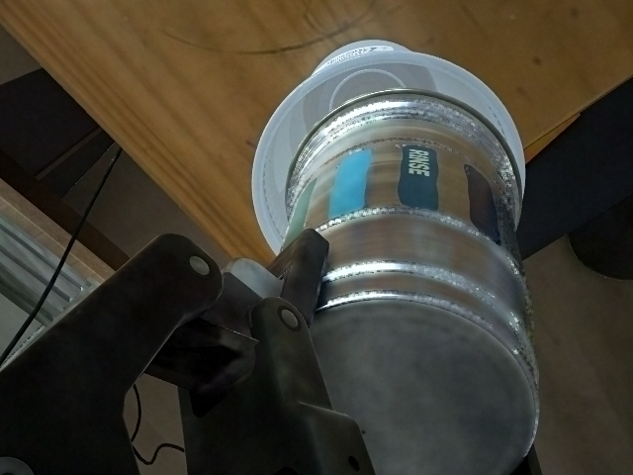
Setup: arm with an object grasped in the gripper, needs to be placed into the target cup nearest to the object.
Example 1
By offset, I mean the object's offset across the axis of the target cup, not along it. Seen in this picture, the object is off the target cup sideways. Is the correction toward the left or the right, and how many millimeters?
Toward the left, 4.1 mm
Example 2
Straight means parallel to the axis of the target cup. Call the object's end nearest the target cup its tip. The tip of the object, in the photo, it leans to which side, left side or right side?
right
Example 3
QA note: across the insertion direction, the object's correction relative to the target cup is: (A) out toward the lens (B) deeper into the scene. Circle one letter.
A
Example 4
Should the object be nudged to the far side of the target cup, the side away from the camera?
No
